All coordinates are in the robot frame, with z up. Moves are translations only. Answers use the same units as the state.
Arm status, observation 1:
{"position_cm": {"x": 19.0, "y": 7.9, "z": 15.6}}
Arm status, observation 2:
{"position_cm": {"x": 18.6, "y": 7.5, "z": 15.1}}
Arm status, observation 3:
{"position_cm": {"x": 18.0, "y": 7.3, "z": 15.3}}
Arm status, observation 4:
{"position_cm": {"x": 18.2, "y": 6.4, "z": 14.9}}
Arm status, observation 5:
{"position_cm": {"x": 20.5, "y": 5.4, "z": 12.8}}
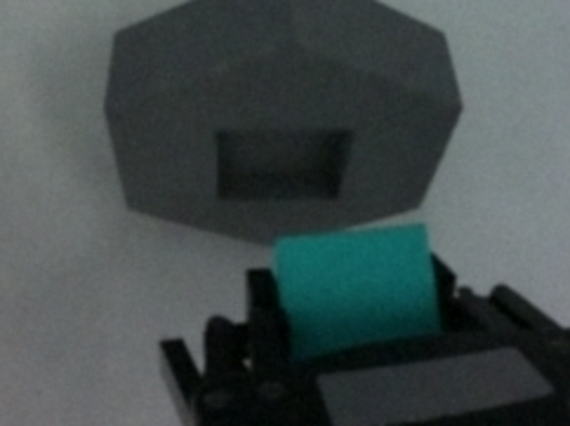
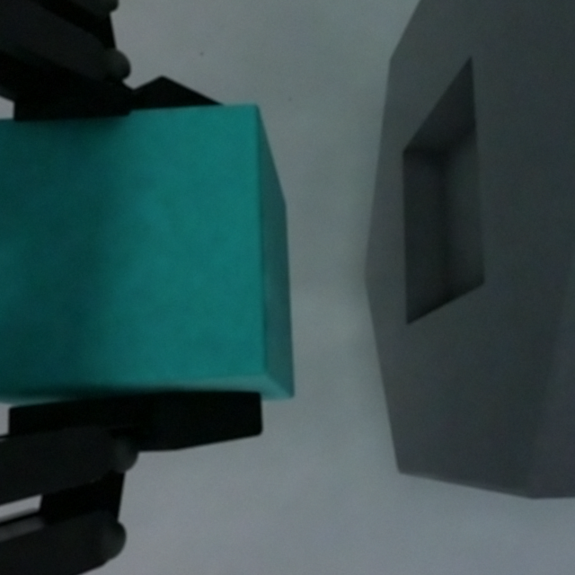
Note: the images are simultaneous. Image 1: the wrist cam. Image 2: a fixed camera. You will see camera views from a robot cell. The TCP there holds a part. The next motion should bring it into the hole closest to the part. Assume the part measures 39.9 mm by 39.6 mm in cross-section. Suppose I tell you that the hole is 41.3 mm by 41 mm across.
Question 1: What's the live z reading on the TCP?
12.8
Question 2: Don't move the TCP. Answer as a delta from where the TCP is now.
{"x": 0.0, "y": 0.0, "z": 0.0}
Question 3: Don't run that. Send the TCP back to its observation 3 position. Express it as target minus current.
{"x": -2.5, "y": 1.9, "z": 2.5}
